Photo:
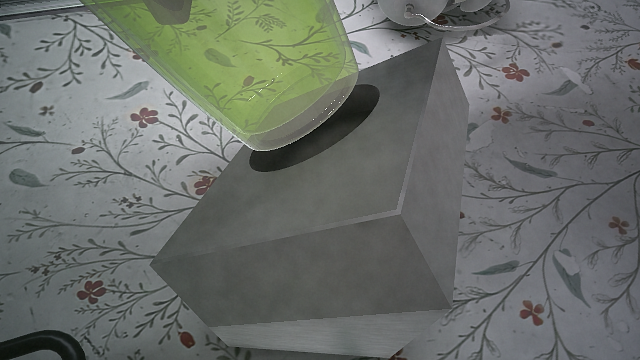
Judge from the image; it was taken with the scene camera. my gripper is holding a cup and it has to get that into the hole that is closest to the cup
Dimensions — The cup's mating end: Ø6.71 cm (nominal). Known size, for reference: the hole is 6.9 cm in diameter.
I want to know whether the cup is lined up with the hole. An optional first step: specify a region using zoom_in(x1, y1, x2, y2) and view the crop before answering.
zoom_in(180, 0, 500, 320)
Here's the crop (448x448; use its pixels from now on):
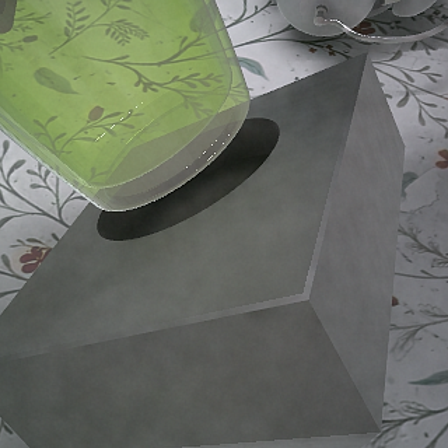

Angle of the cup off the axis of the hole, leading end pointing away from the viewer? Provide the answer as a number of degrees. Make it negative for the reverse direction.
5.8

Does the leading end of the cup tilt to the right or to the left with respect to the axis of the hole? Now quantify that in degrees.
Right, 5.4°

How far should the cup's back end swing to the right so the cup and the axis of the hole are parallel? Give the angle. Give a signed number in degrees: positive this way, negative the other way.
5.4
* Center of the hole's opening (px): x=184, y=175
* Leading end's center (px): x=170, y=147
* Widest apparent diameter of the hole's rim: 208 px
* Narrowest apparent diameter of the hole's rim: 68 px
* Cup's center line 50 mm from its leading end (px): x=72, y=14
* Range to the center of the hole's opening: 20.4 cm
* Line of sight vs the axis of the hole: 71.2°
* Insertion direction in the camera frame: [0.48, 0.77, 0.43]
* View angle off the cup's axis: 68.4°
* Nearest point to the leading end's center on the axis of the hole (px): x=168, y=148
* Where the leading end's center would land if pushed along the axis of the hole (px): x=186, y=174
